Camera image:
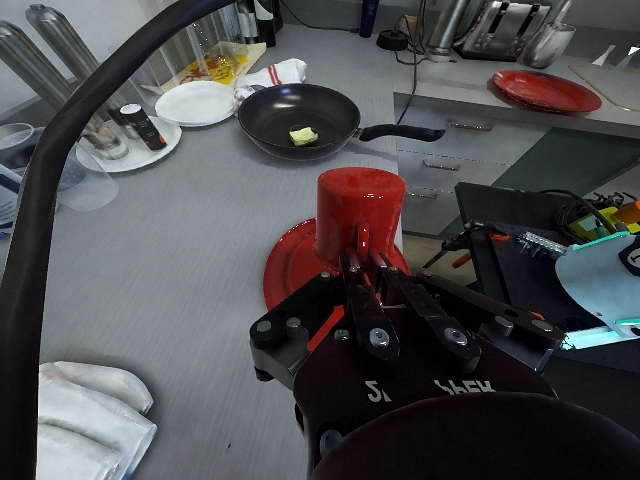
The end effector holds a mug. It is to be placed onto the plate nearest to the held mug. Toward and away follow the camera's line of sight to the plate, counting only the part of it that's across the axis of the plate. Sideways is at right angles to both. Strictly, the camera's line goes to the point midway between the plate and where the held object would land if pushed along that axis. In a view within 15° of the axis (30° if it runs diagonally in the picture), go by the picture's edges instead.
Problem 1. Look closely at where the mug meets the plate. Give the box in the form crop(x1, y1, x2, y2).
crop(190, 170, 450, 430)
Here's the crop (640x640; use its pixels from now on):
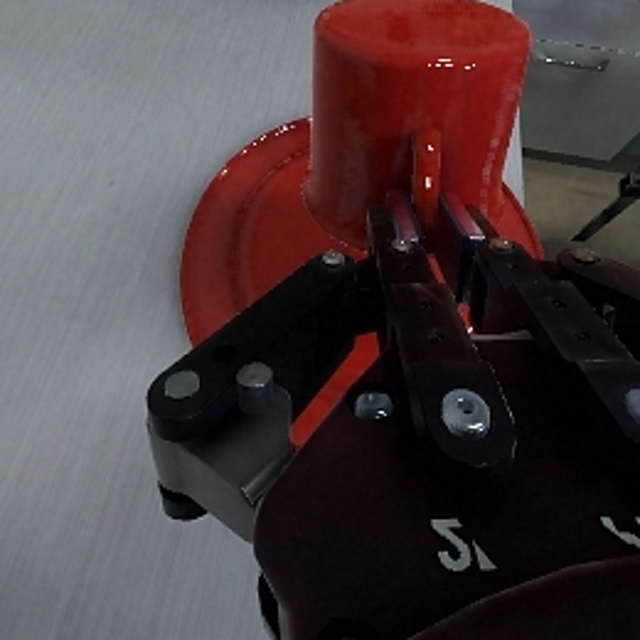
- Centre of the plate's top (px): (368, 248)
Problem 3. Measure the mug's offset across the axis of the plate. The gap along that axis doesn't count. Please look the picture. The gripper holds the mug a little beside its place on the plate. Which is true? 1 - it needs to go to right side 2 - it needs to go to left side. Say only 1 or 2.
2
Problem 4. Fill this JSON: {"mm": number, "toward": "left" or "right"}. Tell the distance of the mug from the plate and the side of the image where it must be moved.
{"mm": 5.0, "toward": "left"}
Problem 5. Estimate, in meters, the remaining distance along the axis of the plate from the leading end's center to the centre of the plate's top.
Hard to tell from this far: probably 0.0990 to 0.1330 m. A closer look would settle it.
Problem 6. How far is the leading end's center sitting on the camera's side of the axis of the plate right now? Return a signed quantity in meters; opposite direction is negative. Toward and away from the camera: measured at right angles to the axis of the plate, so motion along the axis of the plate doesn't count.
0.0118
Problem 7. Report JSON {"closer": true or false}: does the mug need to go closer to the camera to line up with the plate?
{"closer": false}
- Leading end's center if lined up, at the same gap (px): (397, 168)
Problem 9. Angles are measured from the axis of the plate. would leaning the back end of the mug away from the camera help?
no
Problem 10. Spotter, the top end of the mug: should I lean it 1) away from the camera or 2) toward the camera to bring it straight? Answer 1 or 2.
2
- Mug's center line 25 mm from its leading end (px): (405, 146)
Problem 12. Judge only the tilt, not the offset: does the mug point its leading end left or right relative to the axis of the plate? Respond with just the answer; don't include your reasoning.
Right
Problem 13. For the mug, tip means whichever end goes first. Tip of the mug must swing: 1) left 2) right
1
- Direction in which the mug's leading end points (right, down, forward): [0.00, 0.82, 0.57]
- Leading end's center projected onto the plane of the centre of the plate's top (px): (370, 266)
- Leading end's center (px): (399, 192)
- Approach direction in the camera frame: [-0.04, 0.50, 0.86]
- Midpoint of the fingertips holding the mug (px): (416, 216)
